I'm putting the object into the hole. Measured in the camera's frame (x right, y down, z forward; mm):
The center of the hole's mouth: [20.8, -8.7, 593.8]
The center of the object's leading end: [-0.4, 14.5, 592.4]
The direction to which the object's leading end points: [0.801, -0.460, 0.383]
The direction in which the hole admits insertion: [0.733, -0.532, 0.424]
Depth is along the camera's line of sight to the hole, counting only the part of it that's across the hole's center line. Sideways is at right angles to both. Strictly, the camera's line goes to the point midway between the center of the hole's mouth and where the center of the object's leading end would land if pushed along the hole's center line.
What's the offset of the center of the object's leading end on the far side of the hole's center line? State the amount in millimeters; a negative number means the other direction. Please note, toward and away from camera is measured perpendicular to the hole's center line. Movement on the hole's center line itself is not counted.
11.9
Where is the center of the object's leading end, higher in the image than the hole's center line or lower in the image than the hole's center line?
lower
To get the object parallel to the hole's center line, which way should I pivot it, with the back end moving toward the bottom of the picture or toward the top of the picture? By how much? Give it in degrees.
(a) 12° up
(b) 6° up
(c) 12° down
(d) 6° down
d
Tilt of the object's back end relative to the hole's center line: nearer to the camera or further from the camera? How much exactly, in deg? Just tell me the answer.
further, 2°
